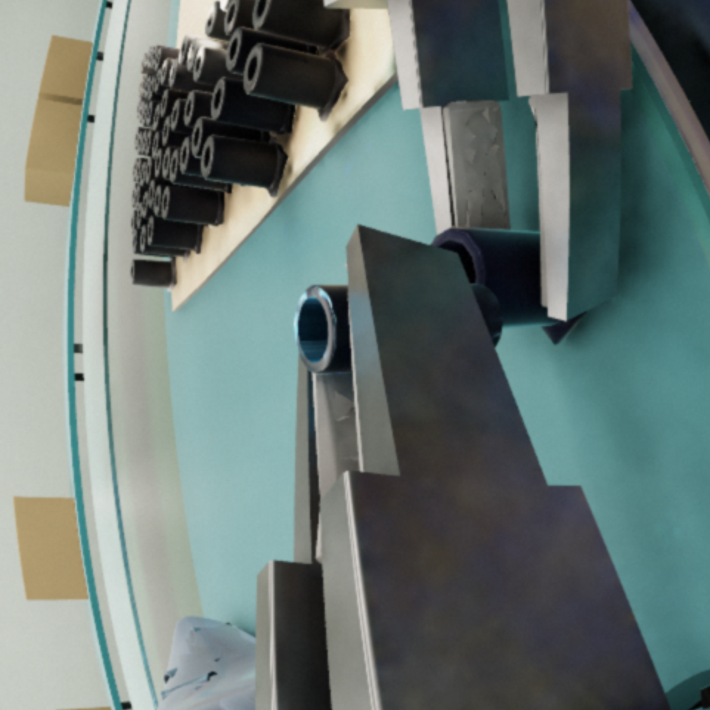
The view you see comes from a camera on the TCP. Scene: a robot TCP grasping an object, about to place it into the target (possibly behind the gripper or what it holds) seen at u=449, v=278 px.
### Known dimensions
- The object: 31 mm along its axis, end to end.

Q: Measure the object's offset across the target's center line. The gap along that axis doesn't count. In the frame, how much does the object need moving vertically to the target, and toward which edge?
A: 7.5 mm, toward the top edge

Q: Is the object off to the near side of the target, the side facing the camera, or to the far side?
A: near
